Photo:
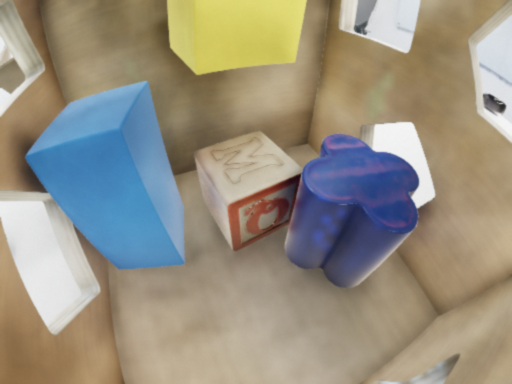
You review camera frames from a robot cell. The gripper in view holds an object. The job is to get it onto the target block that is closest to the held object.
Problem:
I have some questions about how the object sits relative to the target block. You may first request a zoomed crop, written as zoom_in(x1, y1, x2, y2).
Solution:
zoom_in(120, 0, 430, 310)
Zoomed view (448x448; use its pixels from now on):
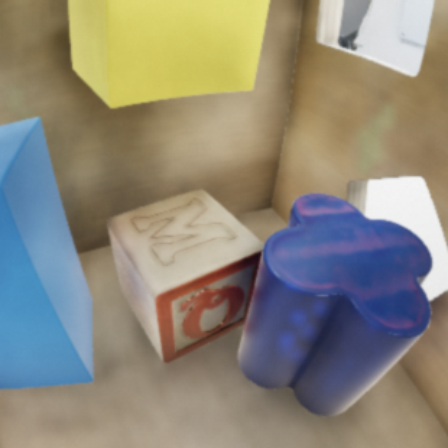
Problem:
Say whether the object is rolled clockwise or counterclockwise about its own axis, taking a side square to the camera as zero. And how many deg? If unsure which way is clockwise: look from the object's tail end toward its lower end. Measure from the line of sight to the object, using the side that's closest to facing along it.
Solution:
counterclockwise, 25 degrees
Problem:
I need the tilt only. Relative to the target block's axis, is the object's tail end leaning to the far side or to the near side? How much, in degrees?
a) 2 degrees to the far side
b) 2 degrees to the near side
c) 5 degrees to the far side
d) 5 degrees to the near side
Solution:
d
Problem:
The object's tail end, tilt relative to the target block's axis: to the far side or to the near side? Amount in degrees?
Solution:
near side, 5 degrees
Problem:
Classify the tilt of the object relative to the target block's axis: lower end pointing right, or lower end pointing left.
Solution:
left
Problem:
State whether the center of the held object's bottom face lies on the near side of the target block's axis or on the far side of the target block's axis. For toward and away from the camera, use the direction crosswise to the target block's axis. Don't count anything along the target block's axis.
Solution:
far side
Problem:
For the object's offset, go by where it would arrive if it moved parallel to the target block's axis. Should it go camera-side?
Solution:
Yes.
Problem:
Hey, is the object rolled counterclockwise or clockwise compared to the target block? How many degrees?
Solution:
0 degrees
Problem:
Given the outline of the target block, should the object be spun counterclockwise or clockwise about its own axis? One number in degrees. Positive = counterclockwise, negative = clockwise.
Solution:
0
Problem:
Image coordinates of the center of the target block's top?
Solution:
(183, 230)
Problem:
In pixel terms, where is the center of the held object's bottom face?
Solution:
(155, 75)
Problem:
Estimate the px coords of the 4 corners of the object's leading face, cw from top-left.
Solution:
(72, 70), (183, 55), (254, 91), (110, 110)
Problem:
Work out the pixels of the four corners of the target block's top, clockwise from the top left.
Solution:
(104, 217), (202, 185), (271, 247), (155, 297)
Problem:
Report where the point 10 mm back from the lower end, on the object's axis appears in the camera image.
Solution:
(157, 31)
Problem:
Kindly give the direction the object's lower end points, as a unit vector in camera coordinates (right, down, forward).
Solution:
[-0.09, 0.61, 0.79]
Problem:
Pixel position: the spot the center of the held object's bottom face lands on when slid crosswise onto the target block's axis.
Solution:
(182, 86)
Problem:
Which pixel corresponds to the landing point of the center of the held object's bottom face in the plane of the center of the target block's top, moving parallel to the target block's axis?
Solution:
(161, 204)
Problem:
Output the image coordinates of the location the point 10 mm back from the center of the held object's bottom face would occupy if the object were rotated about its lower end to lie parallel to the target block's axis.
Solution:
(154, 31)
